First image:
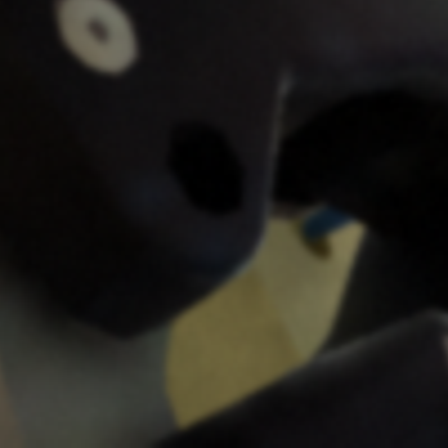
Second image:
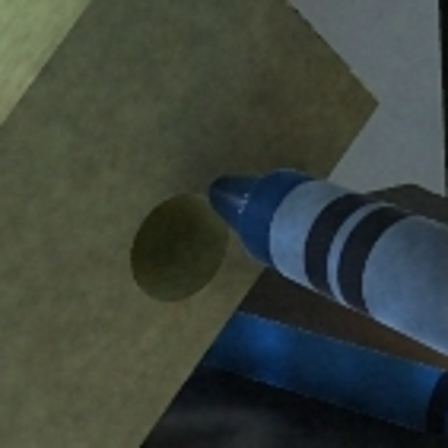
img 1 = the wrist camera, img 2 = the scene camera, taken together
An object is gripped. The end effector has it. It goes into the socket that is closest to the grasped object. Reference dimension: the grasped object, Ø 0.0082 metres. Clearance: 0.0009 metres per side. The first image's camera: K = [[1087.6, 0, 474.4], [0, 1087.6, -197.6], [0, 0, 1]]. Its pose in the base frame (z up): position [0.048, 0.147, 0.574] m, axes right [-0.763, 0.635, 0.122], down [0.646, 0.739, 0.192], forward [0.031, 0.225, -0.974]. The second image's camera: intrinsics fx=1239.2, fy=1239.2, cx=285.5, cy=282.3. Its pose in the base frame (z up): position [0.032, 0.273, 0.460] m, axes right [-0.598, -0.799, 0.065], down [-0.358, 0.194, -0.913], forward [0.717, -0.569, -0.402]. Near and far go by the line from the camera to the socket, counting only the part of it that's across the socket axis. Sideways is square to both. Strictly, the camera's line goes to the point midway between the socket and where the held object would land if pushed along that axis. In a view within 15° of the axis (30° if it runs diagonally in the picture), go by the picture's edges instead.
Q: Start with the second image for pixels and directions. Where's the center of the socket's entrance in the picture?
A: (180, 248)
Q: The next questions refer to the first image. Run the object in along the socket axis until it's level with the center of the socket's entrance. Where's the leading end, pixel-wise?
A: (297, 240)
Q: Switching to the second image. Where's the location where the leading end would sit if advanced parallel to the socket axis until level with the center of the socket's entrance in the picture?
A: (208, 185)
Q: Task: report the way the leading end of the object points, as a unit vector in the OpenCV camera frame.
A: [-0.61, -0.30, 0.74]
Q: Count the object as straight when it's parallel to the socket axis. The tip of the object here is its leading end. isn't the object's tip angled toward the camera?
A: no
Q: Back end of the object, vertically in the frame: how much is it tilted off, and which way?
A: 3°, up
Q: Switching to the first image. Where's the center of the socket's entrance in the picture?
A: (309, 231)
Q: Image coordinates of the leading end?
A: (304, 234)
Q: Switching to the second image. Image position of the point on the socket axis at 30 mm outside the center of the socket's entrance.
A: (410, 393)
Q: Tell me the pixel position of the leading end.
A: (218, 190)
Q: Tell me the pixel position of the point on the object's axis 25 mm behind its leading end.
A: (417, 276)
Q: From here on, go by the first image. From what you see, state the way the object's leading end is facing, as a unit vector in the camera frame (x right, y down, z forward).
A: [-0.76, 0.64, 0.10]
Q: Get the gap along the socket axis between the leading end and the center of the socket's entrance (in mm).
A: 1.5 mm
